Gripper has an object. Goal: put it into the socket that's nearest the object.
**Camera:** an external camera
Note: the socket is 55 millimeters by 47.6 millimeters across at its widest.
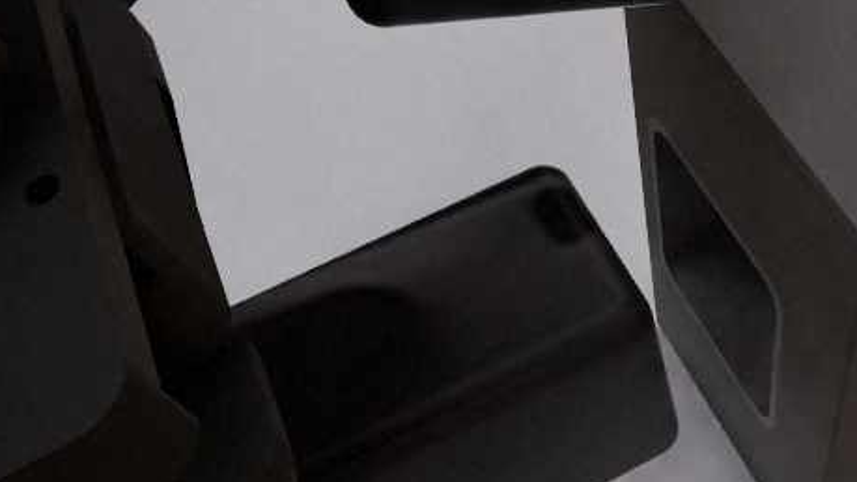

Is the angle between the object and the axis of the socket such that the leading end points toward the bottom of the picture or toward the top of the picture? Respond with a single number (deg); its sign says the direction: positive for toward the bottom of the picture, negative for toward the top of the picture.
-1

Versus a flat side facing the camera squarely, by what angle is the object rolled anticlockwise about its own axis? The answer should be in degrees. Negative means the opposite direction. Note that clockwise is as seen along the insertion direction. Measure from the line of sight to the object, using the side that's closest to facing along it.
34

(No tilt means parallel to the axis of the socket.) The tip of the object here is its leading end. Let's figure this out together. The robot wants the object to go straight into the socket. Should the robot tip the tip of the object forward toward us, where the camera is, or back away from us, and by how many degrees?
Back away from us, 2 degrees.

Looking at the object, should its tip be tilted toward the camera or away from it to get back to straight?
away

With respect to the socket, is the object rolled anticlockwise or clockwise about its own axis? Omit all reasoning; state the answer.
anticlockwise

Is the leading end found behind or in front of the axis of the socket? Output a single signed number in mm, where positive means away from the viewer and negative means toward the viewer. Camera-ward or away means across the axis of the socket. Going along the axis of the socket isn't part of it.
-12.3

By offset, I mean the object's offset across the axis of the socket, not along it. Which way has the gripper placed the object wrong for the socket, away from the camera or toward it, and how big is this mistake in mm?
Toward the camera, 12.3 mm.
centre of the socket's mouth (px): (712, 280)
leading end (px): (623, 302)
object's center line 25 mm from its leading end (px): (505, 360)
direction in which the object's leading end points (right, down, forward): [0.88, -0.44, 0.19]
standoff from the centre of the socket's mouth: 21.1 mm
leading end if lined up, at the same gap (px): (622, 324)
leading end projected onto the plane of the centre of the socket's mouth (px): (718, 256)
